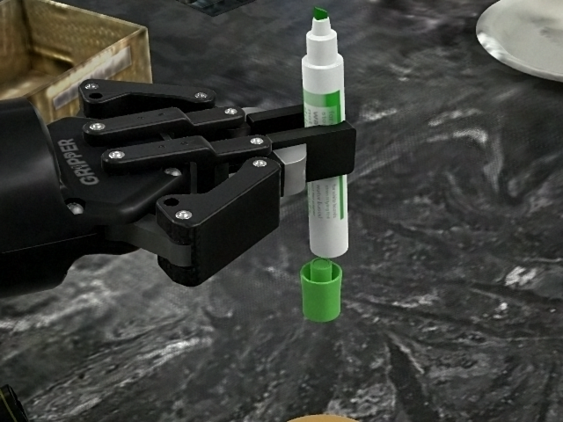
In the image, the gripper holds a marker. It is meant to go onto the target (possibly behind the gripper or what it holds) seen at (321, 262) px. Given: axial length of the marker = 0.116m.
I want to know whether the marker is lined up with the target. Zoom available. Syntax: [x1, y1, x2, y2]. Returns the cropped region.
[270, 180, 390, 300]
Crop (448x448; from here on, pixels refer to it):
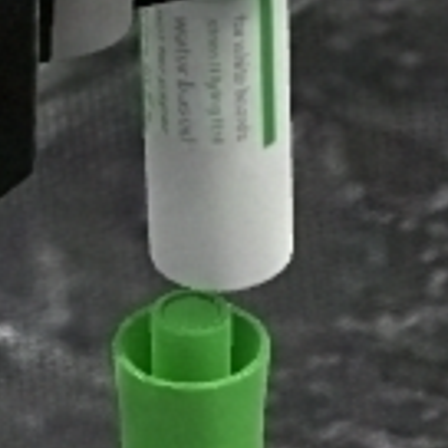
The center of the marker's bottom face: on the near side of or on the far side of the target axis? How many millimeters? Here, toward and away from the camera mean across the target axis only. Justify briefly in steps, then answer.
Leading end at [221, 253], target at [190, 309]
Gap along the axis ≈ 6.3 mm
Pushed straight on, it lands at [222, 297]
Its miss has a component of 11.8 px to the far side
Scale that way ≈ 4.85 px/mm
Offset = 11.8 / 4.85 = 2.4 mm
Answer: Far side, 2.4 mm
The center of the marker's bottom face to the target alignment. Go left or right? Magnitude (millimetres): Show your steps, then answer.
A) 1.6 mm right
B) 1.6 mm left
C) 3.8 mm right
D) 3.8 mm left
Leading end at [221, 253], target at [190, 309]
Gap along the axis ≈ 6.3 mm
Pushed straight on, it lands at [222, 297]
Its miss has a component of 31.6 px right
Scale that way ≈ 8.4 px/mm
Offset = 31.6 / 8.4 = 3.8 mm
Answer: D
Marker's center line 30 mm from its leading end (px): [213, 38]
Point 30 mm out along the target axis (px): [187, 97]
